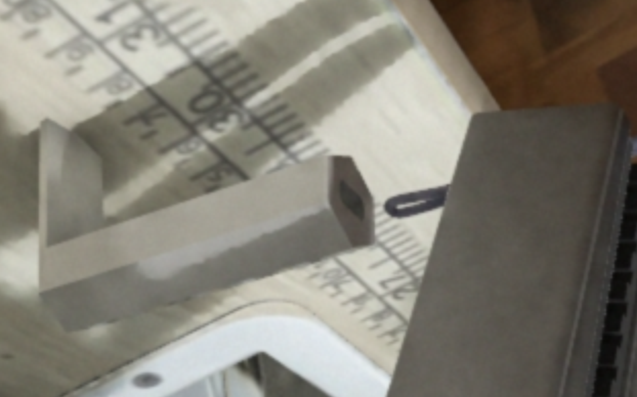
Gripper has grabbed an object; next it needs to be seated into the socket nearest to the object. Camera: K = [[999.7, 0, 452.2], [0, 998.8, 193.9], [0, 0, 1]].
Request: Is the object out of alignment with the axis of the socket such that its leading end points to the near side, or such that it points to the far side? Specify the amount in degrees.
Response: far side, 7°

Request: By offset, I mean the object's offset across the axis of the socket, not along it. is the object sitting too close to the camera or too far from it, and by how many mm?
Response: too far from the camera, 1.4 mm

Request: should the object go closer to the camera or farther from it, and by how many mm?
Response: closer to the camera, 1.4 mm

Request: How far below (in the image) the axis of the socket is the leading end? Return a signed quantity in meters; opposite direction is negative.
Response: 0.0029

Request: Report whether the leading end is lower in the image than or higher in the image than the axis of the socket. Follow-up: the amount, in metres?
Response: lower, 0.0029 m

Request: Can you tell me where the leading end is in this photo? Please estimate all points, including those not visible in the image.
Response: [385, 210]

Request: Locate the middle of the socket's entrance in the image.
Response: [352, 200]

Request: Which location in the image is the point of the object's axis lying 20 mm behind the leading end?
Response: [509, 179]

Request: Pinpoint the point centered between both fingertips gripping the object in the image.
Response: [567, 166]

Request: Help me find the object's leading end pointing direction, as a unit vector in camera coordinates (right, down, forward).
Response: [-0.88, 0.22, 0.43]

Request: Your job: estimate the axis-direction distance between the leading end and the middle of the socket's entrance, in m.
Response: 0.0039 m

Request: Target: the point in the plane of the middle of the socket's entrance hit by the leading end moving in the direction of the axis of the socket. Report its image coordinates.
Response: [361, 218]
